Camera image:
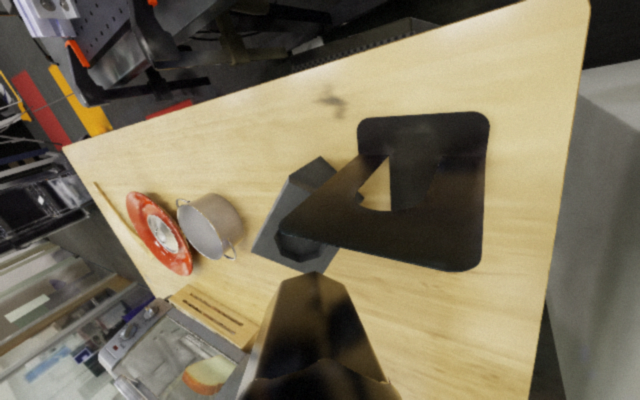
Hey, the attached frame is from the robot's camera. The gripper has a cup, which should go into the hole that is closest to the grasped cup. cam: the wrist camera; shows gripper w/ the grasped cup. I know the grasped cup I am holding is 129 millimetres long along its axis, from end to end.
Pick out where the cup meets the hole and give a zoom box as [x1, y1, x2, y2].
[150, 100, 450, 400]
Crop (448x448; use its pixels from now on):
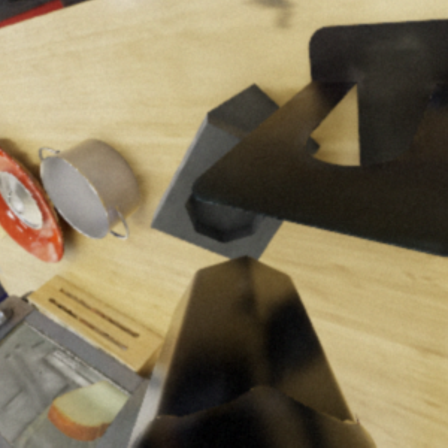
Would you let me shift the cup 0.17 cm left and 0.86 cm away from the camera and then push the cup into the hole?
No. Swing the cup's back end 10° away from the camera, pivoting on its leading end. Then make that move, and slide it straight in.
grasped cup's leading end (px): x=239, y=313
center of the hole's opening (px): x=227, y=207
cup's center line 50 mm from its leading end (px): x=244, y=415
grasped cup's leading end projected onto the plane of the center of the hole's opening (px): x=229, y=196
